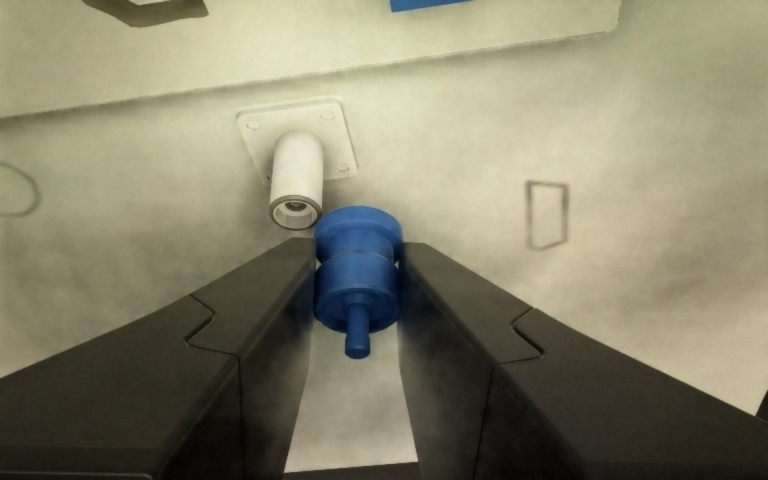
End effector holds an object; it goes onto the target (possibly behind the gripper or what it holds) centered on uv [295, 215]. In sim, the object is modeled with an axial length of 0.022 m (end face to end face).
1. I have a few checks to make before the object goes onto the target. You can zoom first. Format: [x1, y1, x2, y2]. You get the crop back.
[220, 170, 500, 450]
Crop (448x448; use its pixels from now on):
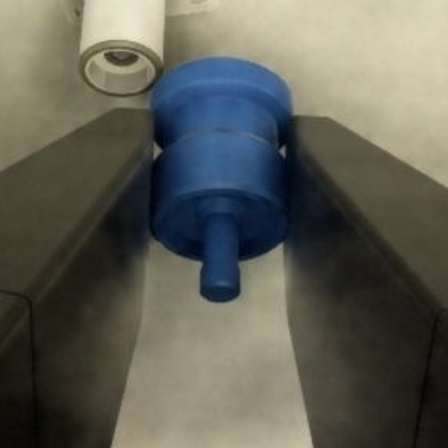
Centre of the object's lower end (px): (220, 101)
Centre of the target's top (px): (120, 72)
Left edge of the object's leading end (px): (148, 99)
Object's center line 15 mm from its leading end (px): (220, 226)
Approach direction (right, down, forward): [-0.02, -0.78, 0.62]
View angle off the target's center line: 49.7°
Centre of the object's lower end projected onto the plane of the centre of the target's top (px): (220, 90)
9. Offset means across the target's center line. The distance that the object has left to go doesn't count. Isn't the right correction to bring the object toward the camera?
Yes
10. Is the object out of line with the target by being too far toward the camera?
No
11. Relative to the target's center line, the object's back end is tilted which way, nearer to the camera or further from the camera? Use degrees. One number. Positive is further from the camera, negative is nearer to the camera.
-0.3
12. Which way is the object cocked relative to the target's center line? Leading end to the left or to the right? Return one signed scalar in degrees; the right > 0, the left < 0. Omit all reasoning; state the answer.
0.2
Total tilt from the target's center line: 0.4°
